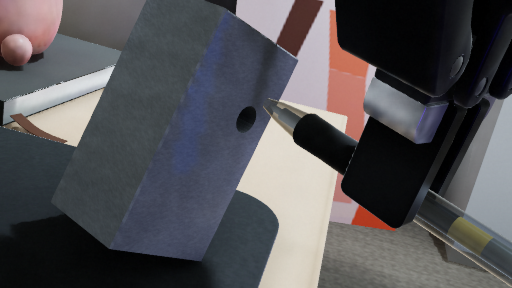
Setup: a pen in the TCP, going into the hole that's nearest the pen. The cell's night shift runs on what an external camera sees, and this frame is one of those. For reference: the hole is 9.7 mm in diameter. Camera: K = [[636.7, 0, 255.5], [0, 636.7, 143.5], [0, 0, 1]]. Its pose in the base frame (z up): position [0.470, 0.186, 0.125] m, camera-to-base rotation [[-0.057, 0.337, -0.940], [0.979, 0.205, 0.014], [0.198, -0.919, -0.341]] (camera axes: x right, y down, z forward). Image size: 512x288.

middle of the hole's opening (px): (246, 119)
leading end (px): (266, 103)
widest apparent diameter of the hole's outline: 29 px
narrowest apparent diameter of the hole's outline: 17 px
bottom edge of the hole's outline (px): (240, 132)
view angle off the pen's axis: 56 degrees
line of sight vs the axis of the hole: 52 degrees
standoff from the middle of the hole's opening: 7.0 mm
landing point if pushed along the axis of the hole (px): (251, 96)
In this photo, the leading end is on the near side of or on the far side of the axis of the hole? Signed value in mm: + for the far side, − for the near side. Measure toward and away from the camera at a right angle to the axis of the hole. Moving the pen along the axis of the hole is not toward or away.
-3.0
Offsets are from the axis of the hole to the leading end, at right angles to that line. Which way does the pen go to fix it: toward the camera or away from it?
Away from the camera, 3.0 mm.
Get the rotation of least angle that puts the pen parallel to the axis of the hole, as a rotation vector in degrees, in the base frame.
[6, -5, 0]
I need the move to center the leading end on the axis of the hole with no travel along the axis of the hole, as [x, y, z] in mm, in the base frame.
[0.1, -0.1, -8.4]
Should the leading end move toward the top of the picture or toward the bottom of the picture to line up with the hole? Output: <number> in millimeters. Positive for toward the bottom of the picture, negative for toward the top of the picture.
+7.9
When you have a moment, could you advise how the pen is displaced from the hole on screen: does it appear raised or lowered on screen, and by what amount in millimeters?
Raised, 7.9 mm
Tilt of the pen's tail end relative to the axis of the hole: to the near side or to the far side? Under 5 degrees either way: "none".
none
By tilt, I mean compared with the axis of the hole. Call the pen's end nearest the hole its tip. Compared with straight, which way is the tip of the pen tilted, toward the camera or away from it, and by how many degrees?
Toward the camera, 3°
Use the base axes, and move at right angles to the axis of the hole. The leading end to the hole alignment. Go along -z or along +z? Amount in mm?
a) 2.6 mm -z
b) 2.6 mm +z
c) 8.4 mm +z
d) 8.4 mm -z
d
